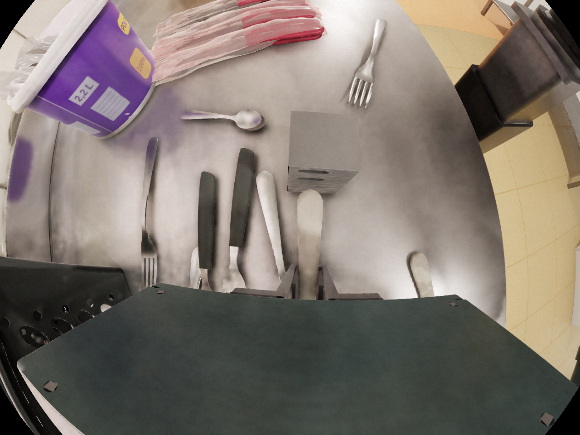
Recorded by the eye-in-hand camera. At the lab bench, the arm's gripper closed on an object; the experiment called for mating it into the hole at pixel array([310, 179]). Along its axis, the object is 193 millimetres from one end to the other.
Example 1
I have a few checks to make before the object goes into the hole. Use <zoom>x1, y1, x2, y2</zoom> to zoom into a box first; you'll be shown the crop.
<zoom>260, 160, 380, 280</zoom>
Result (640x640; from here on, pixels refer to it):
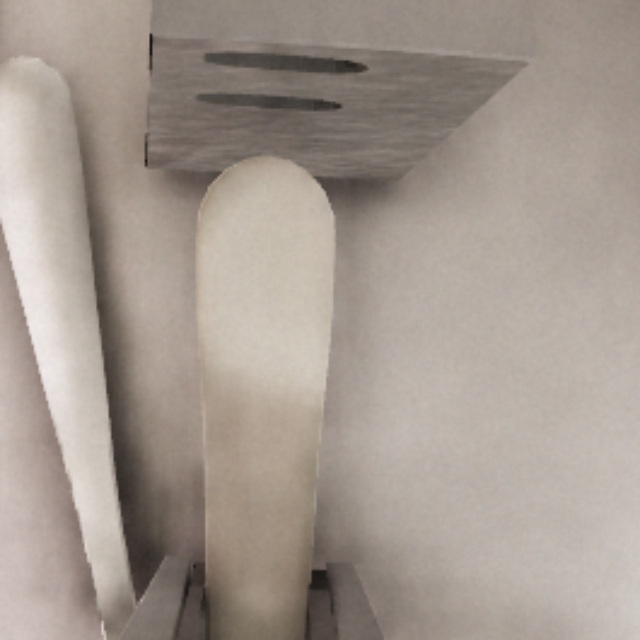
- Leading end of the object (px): (267, 156)
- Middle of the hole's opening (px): (268, 101)
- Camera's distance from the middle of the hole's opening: 16.7 cm
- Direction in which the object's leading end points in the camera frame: [0.02, -1.00, 0.03]
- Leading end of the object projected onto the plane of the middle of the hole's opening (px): (268, 114)
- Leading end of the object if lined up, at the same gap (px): (267, 145)
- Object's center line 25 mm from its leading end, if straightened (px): (261, 335)

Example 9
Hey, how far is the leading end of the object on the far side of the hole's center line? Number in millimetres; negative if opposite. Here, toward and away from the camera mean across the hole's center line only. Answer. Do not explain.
6.9

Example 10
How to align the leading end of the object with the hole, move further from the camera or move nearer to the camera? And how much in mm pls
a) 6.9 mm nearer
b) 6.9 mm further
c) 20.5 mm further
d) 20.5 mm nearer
a

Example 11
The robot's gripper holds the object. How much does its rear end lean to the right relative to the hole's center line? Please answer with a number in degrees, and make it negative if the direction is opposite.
1

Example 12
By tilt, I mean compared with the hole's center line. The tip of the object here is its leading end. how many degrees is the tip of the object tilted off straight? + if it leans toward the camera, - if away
+3°
